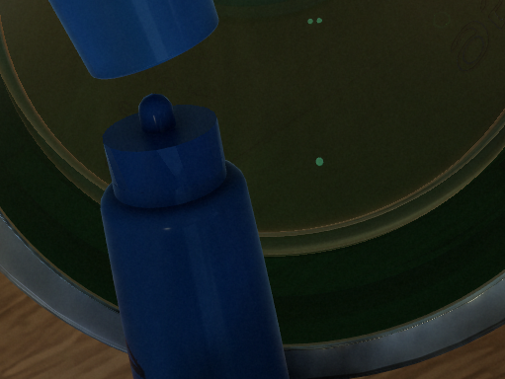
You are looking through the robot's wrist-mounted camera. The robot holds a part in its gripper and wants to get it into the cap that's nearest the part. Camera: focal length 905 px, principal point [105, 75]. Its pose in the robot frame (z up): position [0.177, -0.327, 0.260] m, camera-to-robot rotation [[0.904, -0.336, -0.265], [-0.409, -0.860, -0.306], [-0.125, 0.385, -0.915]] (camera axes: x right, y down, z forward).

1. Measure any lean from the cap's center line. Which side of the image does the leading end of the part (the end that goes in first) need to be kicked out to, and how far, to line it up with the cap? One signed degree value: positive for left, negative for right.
11°

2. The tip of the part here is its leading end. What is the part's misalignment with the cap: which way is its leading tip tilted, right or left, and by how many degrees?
Right, 11 degrees

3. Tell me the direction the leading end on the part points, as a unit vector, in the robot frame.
[0.20, 0.98, -0.07]

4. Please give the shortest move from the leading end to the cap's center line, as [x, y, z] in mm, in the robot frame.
[2.2, 0.0, -0.2]

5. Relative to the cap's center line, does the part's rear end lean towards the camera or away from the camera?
Away

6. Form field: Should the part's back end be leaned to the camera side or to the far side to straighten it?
The back end should be leaned 2° to the camera side.

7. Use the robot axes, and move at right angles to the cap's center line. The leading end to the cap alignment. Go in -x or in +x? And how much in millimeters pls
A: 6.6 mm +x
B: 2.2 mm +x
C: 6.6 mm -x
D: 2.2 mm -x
B

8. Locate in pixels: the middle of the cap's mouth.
[154, 47]

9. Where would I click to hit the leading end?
[152, 94]

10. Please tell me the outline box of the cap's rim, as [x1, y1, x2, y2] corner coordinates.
[97, 19, 212, 76]

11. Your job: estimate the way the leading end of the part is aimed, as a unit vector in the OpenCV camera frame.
[-0.21, -0.93, -0.29]

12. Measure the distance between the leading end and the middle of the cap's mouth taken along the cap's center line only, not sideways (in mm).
4.6 mm

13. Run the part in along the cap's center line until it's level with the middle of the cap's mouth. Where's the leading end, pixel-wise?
[135, 55]

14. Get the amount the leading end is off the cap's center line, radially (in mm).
2.2 mm
